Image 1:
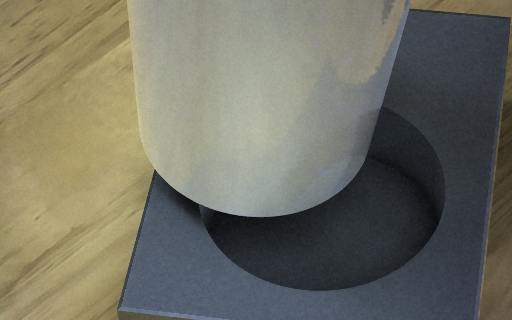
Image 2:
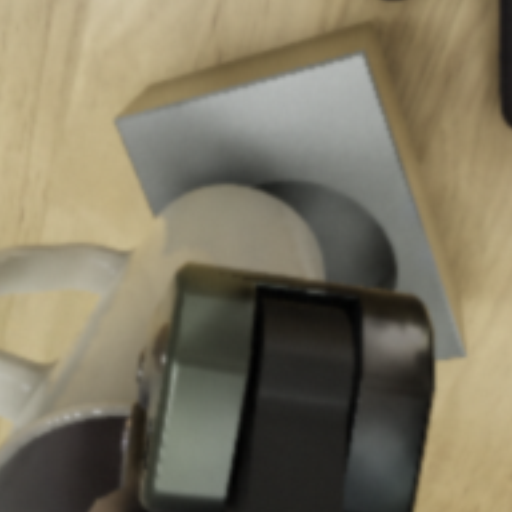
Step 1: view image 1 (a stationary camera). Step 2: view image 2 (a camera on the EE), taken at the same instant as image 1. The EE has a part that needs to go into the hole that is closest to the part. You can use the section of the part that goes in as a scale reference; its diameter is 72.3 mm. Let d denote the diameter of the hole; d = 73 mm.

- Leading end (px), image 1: (254, 128)
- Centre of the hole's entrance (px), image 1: (321, 188)
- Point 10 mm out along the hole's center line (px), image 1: (320, 167)
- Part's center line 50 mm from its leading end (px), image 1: (265, 11)
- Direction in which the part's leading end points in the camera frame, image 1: [-0.06, 0.62, 0.78]
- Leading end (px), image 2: (232, 266)
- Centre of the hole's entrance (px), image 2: (299, 266)
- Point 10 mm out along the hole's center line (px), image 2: (295, 281)
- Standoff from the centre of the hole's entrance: 11 mm
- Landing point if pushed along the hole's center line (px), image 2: (239, 251)
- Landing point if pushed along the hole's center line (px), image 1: (256, 151)
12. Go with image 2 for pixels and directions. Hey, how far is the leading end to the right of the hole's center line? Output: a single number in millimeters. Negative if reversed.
-24
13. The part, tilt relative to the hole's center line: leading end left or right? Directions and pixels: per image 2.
Left
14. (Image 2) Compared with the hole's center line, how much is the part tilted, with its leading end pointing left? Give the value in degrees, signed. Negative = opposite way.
5
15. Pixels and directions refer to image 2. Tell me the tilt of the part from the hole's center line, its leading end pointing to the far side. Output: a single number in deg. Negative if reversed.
5
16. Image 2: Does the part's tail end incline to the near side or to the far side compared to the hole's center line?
Near side
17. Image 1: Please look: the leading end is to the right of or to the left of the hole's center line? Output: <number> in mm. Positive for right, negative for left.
-18
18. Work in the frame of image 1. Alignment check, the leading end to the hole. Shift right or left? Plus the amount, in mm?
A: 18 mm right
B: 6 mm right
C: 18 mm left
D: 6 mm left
A
